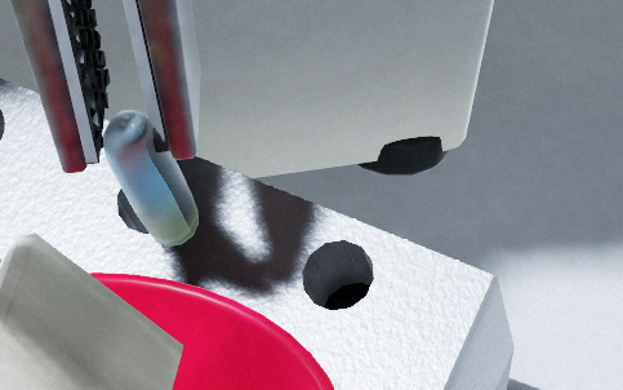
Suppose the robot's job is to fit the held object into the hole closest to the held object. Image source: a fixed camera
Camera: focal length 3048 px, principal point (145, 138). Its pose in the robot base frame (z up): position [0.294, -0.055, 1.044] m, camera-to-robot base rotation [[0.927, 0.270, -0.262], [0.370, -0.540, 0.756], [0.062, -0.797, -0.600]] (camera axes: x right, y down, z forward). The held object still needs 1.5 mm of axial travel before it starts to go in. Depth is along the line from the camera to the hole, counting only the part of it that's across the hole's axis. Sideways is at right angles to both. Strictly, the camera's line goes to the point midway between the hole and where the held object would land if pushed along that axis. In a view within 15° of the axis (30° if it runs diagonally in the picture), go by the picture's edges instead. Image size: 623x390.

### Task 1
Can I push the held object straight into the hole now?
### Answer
Not yet. Swing the held object's tail end 3 degrees away from the camera, pivoting on its leading end. Shift the held object 1 mm left and 6 mm away from the camera. Then push it straight in.

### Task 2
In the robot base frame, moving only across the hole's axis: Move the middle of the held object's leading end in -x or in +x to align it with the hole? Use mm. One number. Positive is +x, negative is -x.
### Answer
-6

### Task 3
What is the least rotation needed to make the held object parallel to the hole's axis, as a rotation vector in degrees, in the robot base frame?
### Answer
[-2, -2, -2]

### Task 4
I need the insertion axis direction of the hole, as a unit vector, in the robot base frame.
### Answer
[0.00, 0.60, -0.80]

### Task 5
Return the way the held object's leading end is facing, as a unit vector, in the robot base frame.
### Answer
[-0.05, 0.63, -0.78]

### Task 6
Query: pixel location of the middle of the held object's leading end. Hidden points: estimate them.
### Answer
(173, 220)

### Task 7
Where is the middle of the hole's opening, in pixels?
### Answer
(151, 199)

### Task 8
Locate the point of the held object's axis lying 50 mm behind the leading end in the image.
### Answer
(133, 146)

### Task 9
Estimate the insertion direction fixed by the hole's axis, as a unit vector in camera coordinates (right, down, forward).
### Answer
[0.17, 0.31, 0.93]

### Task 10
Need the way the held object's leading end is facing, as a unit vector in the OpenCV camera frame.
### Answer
[0.14, 0.27, 0.95]

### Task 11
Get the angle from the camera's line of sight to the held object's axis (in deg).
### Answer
16 degrees

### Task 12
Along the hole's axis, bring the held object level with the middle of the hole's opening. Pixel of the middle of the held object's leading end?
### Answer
(174, 223)
